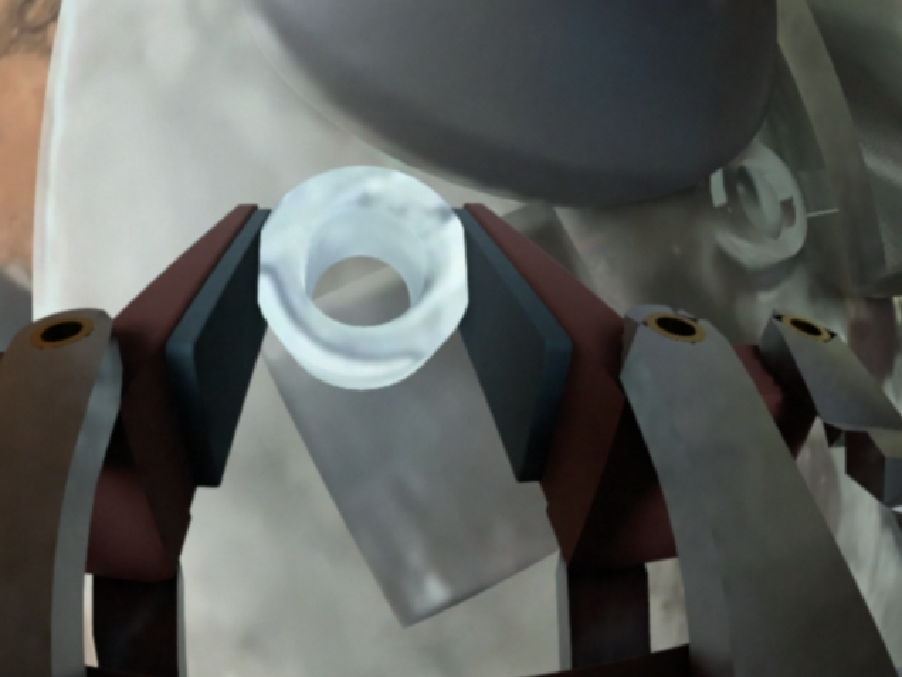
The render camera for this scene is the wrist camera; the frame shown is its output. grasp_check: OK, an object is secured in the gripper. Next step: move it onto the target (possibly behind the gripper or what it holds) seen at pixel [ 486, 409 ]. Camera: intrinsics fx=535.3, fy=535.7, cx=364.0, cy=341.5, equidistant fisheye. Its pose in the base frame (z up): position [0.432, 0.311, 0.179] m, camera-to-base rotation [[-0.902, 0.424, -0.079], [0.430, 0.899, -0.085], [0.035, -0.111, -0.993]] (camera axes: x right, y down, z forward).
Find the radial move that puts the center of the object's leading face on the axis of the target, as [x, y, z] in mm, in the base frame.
[-17.3, 34.5, 0.0]

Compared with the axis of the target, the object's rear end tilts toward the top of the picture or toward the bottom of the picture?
Up

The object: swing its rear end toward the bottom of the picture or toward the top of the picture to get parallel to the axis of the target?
Down

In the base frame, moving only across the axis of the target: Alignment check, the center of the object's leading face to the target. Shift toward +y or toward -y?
+y

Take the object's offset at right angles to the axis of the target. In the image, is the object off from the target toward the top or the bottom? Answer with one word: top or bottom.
top

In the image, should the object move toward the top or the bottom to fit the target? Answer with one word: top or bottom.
bottom

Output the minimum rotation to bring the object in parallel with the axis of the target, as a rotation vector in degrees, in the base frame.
[-4, 1, 0]

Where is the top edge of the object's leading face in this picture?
(361,223)

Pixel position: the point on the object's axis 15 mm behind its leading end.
(362,284)

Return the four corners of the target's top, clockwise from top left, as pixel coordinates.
(248,329), (553,192), (681,472), (398,634)

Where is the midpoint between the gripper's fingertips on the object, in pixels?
(361,252)

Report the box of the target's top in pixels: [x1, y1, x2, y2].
[248, 192, 681, 634]

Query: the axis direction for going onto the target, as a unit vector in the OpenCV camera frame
[-0.04, 0.11, 0.99]

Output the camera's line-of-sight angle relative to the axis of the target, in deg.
15

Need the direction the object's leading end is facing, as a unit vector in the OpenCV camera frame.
[-0.02, 0.17, 0.98]

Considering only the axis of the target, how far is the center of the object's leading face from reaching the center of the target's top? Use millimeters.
9.7 mm

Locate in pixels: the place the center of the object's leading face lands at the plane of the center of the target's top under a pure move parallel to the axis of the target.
(359,310)
